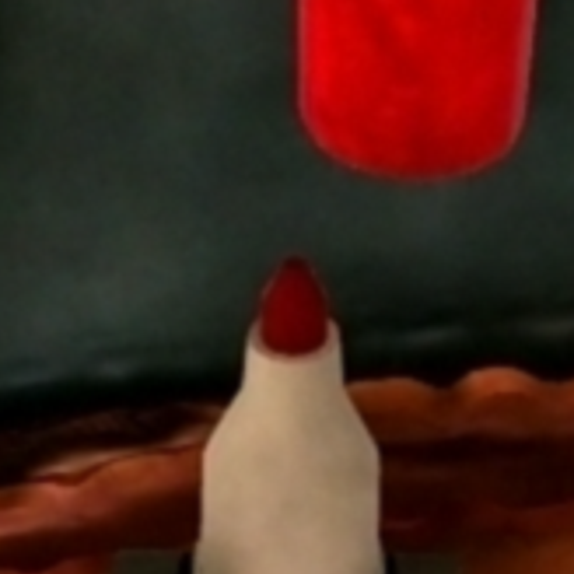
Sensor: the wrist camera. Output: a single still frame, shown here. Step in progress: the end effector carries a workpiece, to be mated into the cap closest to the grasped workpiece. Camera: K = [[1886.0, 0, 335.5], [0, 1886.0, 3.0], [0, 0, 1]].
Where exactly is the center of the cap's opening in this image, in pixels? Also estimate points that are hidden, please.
x=412, y=111
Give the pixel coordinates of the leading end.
x=295, y=263
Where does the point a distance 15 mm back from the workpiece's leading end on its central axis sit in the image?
x=291, y=438
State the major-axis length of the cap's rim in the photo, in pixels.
197
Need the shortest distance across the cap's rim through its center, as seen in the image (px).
116
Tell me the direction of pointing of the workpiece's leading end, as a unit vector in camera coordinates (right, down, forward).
[0.03, -0.90, -0.44]
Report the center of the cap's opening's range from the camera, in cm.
12.6 cm
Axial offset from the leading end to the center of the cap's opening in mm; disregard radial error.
11.0 mm
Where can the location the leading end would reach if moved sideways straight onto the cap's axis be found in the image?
x=405, y=239
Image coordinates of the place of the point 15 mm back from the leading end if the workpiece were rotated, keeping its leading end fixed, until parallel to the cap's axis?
x=293, y=421
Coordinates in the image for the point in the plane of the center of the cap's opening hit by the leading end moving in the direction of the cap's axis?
x=297, y=134
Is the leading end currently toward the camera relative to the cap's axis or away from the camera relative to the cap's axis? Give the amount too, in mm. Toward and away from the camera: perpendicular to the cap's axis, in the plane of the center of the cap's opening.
2.9 mm toward
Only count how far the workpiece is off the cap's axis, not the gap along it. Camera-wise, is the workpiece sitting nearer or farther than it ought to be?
nearer
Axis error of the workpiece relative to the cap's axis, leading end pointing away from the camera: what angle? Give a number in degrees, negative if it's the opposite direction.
6.8
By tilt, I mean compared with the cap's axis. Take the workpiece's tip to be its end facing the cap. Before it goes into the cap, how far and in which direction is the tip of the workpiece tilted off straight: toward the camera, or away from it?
6.8° away from the camera
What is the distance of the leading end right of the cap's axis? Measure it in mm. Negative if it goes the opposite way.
-7.5
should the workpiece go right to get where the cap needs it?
yes
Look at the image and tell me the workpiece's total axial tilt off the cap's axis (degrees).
6.8
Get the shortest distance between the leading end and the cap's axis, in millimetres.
8.1
